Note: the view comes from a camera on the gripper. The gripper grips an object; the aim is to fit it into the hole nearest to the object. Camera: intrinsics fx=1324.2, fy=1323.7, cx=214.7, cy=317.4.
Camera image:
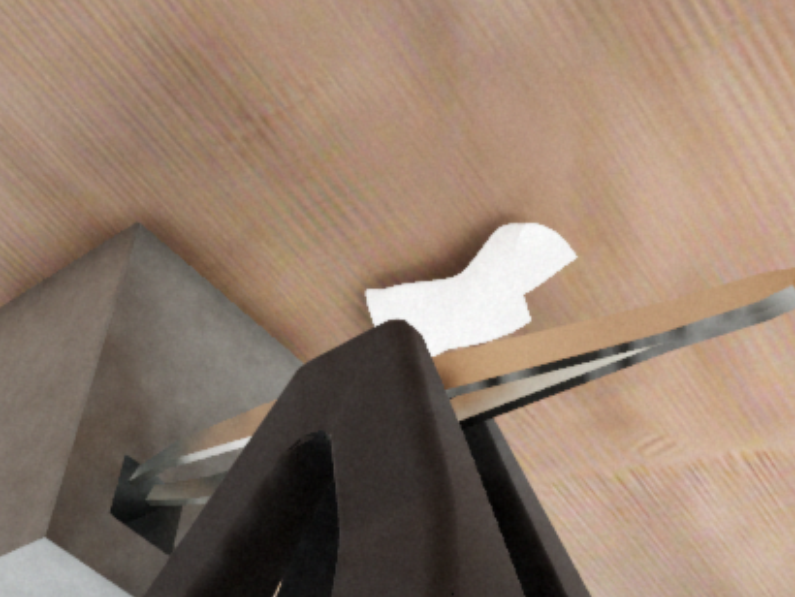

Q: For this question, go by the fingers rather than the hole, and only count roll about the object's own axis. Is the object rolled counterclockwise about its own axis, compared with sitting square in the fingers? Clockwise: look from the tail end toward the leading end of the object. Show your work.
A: Across its leading end, its midline runs from [132, 472] to [156, 499]
Square in the fingers, that would run from [130, 475] to [157, 496]
So it's rolled about 13° clockwise
Answer: no

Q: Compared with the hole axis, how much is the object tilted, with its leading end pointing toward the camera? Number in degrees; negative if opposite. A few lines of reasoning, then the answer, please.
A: Leading end at [144, 486]
50 mm back along its center line: [474, 384]
If it were straight, that would be at [486, 332]
The difference has a component of 27.8 px toward the camera
At about 4.66 px/mm, that's 27.8 / 4.66 = 6.0 mm
Its tail end leans asin(6.0 / 50) = 7° that way, so its leading end points away from the camera
Answer: -7

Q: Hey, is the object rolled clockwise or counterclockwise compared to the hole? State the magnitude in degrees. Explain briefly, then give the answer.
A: Across its leading end, its midline runs from [132, 472] to [156, 499]
Matched to the hole, that would run from [130, 476] to [157, 496]
So it's rolled about 14° clockwise
Answer: clockwise, 14°

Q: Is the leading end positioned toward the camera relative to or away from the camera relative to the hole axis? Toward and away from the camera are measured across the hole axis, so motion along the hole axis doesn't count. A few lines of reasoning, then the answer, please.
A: Leading end at [144, 486], hole at [148, 505]
Gap along the axis ≈ 1.4 mm
Pushed straight in, it lands at [136, 489]
Its miss has a component of 4.4 px toward the camera
Scale that way ≈ 5.53 px/mm
Offset = 4.4 / 5.53 = 0.8 mm
Answer: toward

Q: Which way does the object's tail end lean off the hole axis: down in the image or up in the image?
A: down

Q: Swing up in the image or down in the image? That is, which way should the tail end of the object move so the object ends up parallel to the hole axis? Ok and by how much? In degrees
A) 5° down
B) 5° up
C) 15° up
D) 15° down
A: B

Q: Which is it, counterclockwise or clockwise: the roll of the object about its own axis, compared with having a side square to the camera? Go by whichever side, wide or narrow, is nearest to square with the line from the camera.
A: counterclockwise

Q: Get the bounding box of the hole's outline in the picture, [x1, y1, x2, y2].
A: [109, 453, 184, 557]

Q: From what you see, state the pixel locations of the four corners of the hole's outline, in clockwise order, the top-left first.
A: [125, 453], [184, 497], [171, 557], [109, 513]

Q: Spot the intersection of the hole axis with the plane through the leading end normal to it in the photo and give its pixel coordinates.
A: [155, 501]
